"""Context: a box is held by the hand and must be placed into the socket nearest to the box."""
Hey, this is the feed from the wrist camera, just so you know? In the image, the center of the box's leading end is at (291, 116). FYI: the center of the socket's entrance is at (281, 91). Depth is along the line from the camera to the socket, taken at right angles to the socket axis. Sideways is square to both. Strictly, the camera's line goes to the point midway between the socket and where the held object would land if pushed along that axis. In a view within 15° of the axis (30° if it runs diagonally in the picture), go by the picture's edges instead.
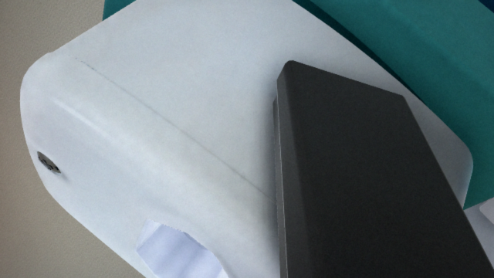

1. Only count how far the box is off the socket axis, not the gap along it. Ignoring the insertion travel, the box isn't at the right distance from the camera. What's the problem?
It's too close to the camera.
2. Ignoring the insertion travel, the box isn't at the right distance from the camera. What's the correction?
Move it farther from the camera.
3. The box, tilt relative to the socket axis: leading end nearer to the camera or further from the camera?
Nearer
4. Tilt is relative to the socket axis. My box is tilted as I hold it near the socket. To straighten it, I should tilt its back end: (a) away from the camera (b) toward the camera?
b
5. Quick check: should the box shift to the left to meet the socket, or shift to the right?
It should shift to the left.
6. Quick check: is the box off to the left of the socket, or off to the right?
It's off to the right.
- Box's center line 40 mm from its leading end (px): (200, 237)
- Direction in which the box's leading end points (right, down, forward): [0.52, -0.65, 0.55]
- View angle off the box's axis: 50 deg
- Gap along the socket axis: 17 mm
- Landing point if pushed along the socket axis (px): (319, 82)
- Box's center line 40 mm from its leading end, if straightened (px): (198, 229)
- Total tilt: 4 deg
